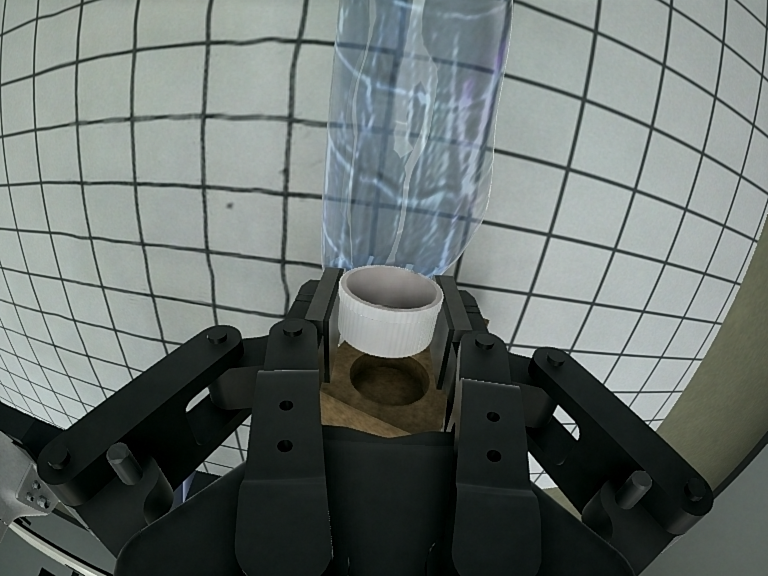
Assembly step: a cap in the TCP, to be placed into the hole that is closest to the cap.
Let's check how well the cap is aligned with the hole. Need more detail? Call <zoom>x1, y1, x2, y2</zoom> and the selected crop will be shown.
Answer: <zoom>260, 240, 520, 500</zoom>
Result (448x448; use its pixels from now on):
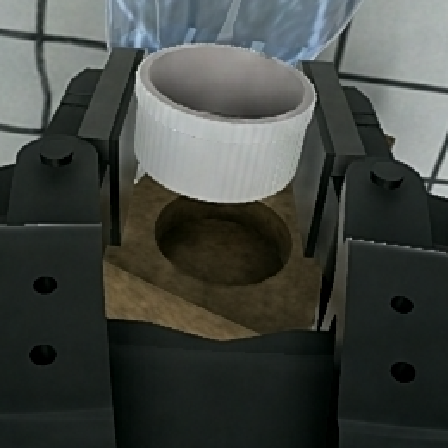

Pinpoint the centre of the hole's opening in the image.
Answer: (224, 234)

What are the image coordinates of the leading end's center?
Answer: (215, 156)

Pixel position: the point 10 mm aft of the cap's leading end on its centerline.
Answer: (222, 111)

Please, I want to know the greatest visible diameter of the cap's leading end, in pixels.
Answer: 163

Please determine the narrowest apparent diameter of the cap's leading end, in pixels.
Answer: 88

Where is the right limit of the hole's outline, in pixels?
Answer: (292, 246)

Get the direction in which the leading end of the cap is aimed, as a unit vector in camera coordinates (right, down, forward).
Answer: [-0.13, 0.89, 0.43]

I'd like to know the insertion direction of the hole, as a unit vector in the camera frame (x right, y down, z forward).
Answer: [-0.13, 0.86, 0.49]

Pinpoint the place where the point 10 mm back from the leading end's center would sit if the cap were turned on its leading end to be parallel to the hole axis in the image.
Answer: (222, 112)

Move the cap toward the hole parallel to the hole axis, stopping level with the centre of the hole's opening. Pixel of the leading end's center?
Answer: (197, 260)

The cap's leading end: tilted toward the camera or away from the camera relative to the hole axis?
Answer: toward

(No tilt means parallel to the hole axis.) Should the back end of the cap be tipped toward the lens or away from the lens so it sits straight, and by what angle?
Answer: Toward the lens, 3.7°

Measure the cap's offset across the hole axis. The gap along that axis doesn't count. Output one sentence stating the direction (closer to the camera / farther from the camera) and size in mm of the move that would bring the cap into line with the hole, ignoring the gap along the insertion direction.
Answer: Move it 9.8 mm farther from the camera.

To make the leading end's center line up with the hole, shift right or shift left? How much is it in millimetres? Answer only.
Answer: 4.7 mm right

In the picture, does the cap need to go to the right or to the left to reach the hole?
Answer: It needs to go to the right.

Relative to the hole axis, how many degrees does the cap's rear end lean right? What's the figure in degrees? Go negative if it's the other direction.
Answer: -0.6

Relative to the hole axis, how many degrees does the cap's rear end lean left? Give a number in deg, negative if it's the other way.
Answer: 0.6
